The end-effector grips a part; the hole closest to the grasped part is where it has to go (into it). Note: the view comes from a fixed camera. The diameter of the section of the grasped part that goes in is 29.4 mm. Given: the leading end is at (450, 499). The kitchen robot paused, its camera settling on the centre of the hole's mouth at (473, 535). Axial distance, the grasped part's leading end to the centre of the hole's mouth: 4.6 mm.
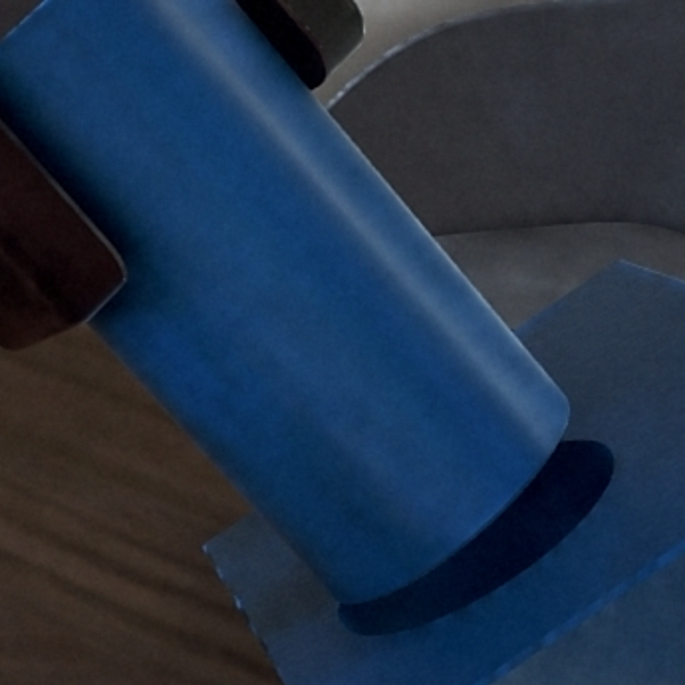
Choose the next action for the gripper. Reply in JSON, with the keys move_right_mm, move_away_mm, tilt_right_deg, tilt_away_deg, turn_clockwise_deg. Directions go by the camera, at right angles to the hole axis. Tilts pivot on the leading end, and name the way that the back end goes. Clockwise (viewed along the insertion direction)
{"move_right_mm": 0.0, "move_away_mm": 0.6, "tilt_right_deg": 8, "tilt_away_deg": -2, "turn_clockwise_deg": 0}
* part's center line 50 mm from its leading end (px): (102, 99)
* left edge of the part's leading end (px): (333, 597)
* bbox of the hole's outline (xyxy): [338, 440, 613, 635]
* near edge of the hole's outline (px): (504, 583)
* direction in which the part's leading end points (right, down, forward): [0.65, 0.72, 0.25]
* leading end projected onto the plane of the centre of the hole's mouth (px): (474, 537)
